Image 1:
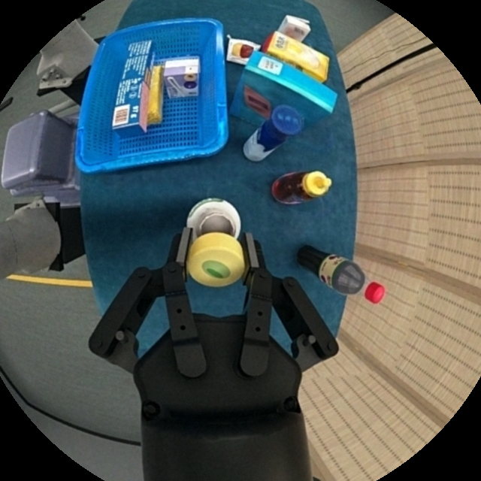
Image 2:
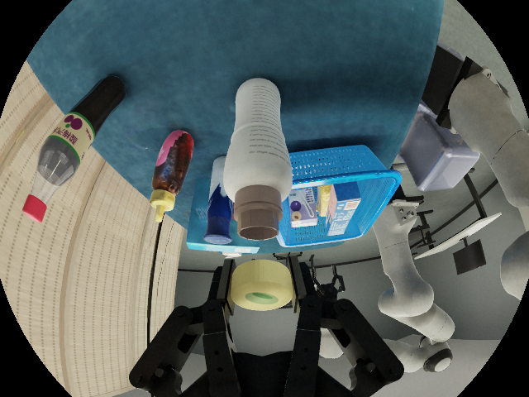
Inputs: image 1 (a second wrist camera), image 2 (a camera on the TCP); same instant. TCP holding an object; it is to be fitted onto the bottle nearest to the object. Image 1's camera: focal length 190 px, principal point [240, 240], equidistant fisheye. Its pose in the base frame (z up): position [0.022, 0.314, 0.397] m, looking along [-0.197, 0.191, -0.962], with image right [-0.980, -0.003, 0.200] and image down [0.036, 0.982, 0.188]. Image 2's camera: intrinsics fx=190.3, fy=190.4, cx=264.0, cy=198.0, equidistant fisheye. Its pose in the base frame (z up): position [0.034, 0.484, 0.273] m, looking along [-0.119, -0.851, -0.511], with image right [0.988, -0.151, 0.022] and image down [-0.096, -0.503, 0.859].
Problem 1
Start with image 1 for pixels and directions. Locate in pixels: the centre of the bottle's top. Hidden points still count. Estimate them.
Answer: [217, 231]
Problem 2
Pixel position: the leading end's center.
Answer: [216, 252]
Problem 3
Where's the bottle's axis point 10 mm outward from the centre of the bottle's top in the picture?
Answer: [217, 233]
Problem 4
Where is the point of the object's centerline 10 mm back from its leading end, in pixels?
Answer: [216, 262]
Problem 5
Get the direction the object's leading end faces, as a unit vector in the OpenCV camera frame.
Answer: [-0.10, -0.61, 0.78]
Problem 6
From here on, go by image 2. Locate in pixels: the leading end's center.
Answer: [261, 276]
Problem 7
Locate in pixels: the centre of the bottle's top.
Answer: [258, 233]
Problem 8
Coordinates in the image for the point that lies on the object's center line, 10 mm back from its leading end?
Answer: [261, 288]
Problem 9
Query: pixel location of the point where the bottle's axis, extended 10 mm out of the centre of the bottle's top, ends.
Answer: [258, 245]
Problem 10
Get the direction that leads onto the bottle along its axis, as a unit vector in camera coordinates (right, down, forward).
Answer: [-0.02, -0.86, 0.51]
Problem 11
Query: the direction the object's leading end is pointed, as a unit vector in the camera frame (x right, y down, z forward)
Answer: [-0.03, -0.53, 0.85]
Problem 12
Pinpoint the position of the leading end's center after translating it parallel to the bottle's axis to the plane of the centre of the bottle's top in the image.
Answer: [260, 228]
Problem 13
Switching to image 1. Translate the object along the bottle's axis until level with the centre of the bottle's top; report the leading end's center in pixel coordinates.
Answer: [213, 243]
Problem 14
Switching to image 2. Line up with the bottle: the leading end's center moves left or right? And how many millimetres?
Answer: 1.8 mm left
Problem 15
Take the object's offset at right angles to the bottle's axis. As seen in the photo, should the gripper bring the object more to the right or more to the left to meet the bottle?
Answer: It should bring it more to the left.
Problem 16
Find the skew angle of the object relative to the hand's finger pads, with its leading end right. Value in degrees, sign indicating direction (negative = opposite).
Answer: 0
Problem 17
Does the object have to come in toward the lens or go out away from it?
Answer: out
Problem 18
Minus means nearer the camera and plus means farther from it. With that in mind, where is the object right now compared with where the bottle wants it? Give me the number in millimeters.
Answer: -11.8 mm
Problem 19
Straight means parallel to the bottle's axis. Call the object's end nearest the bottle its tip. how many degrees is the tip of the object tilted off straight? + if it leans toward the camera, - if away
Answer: -27°
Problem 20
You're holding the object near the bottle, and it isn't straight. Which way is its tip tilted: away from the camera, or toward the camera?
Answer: away
